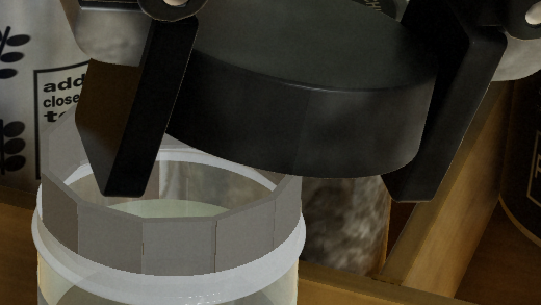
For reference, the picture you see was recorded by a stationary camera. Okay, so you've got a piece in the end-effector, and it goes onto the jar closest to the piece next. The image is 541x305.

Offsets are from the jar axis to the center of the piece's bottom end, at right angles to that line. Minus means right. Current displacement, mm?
-17.1 mm

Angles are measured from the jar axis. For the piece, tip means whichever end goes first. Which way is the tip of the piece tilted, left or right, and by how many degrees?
Left, 9.2 degrees

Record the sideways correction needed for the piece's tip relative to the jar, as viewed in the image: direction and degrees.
Right, 9.2°

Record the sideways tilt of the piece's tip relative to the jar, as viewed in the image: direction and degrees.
Left, 9.2°

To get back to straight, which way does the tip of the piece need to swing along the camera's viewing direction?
Away from the camera

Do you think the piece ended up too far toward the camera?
No

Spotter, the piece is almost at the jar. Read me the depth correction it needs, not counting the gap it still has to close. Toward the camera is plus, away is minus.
+4.9 mm

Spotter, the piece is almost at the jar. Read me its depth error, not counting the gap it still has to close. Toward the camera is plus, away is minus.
-4.9 mm
